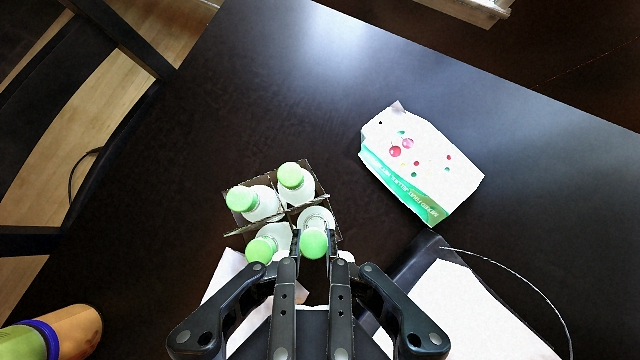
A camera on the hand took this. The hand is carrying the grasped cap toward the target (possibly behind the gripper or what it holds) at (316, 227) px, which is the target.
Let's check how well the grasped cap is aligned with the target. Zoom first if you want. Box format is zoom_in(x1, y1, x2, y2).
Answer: zoom_in(250, 210, 350, 310)
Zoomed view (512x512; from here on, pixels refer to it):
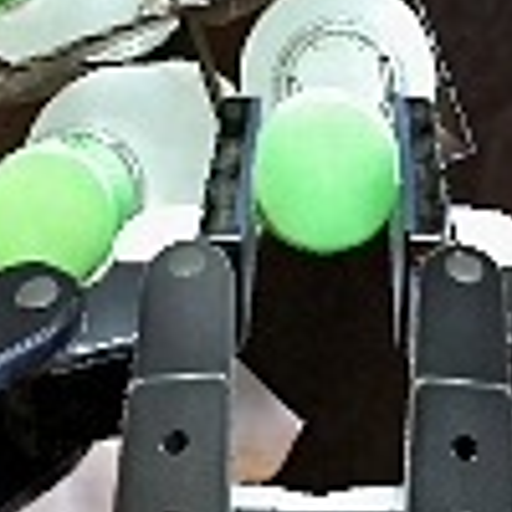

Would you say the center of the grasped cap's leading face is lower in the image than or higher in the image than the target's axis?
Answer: lower

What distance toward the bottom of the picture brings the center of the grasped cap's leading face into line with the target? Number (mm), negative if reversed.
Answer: -12.2

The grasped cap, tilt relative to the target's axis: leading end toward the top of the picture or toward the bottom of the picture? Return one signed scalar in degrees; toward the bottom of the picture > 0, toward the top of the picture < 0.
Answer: +0.8

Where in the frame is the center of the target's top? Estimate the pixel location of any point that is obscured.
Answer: (342, 89)

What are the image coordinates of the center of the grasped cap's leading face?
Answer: (325, 161)

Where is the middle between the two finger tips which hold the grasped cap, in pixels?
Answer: (326, 141)

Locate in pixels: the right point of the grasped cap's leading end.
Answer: (397, 160)

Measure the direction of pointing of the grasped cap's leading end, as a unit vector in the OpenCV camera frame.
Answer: [-0.03, 0.20, 0.98]

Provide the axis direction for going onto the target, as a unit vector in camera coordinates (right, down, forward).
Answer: [-0.03, 0.18, 0.98]

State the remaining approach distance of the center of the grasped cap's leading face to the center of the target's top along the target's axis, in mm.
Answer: Hard to tell from nearly end-on: about 0 to 12 mm. A side view would help.

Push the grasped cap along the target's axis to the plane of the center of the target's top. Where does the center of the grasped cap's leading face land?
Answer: (325, 158)

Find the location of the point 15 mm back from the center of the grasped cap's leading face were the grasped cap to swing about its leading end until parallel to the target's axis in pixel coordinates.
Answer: (325, 171)

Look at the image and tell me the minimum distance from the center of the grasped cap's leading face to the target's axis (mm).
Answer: 12.5 mm
